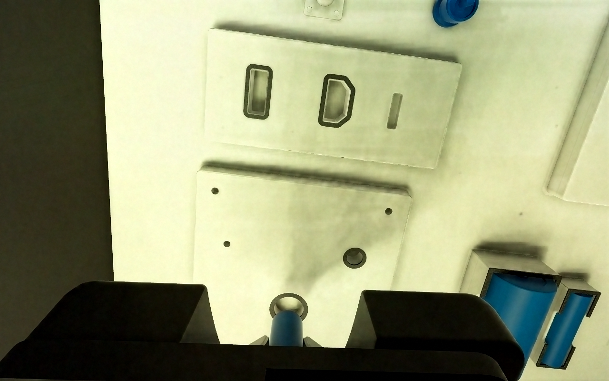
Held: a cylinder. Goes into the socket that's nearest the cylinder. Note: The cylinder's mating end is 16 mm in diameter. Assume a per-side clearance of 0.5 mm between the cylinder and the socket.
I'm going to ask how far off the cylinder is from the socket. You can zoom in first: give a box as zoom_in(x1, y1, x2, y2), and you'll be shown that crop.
zoom_in(210, 250, 330, 370)
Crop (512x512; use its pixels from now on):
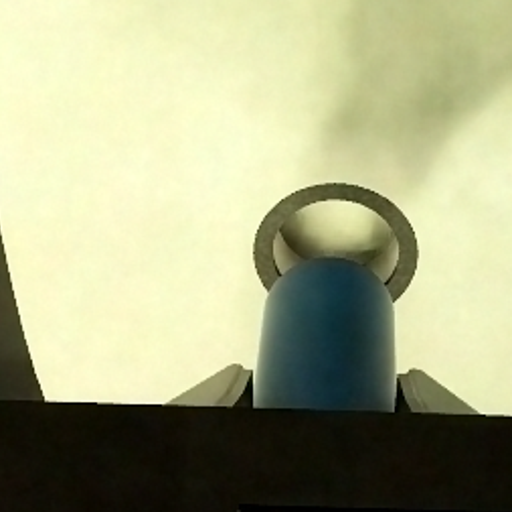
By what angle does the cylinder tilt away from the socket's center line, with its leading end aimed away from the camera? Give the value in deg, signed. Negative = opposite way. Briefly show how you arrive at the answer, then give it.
Leading end at (329,315)
10 mm back along its center line: (326,364)
If it were straight, that would be at (325,374)
The difference has a component of 9.6 px closer to the camera
At about 7.12 px/mm, that's 9.6 / 7.12 = 1.3 mm
Its tail end leans asin(1.3 / 10) = 7° that way, so its leading end points farther from the camera
Final answer: +7
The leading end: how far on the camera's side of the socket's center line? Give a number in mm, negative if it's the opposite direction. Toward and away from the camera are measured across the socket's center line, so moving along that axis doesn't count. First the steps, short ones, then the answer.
Leading end at (329,315), socket at (335,254)
Gap along the axis ≈ 18.7 mm
Pushed straight in, it lands at (335,219)
Its miss has a component of 34.9 px closer to the camera
Scale that way ≈ 6.3 px/mm
Offset = 34.9 / 6.3 = 5.5 mm
Final answer: +5.5
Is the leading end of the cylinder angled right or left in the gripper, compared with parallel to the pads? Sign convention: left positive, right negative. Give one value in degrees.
0
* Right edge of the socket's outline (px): (399,257)
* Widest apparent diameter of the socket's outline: 126 px
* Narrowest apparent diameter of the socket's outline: 106 px
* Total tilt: 8 deg
